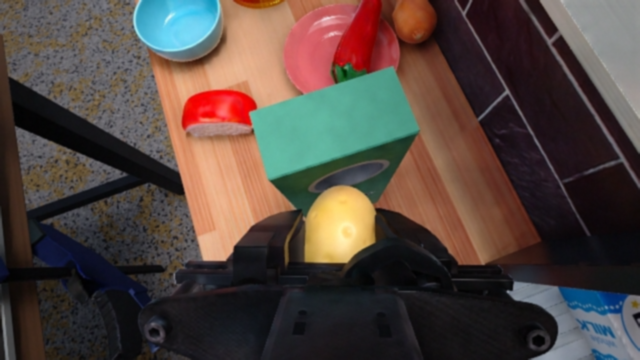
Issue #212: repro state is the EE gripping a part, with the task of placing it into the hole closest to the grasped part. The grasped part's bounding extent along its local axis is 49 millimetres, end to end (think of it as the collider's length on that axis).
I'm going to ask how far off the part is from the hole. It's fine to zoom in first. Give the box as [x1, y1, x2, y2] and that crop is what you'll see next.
[280, 130, 460, 310]
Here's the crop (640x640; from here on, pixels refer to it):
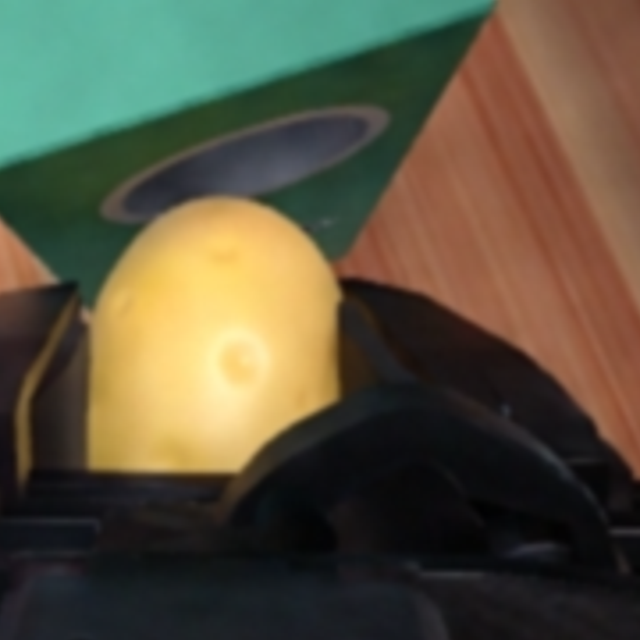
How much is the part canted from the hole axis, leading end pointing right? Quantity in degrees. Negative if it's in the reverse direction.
+22
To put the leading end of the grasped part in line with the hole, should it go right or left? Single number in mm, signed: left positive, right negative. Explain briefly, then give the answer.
Leading end at (228, 199), hole at (245, 168)
Gap along the axis ≈ 3.0 mm
Pushed straight in, it lands at (220, 177)
Its miss has a component of 26.1 px left
Scale that way ≈ 8.1 px/mm
Offset = 26.1 / 8.1 = 3.2 mm
=> -3.2
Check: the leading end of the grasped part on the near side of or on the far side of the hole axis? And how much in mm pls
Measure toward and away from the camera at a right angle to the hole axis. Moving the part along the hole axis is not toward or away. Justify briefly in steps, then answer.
Leading end at (228, 199), hole at (245, 168)
Gap along the axis ≈ 3.0 mm
Pushed straight in, it lands at (220, 177)
Its miss has a component of 0.6 px to the far side
Scale that way ≈ 1.81 px/mm
Offset = 0.6 / 1.81 = 0.3 mm
=> Far side, 0.3 mm
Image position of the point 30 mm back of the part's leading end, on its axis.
(212, 448)
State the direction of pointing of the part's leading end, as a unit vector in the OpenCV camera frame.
[0.08, -0.97, 0.24]
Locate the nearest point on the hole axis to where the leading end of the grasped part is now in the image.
(253, 190)
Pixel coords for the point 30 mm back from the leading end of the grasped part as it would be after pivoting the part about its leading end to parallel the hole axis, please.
(309, 437)
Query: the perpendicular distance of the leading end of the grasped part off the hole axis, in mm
3.2 mm
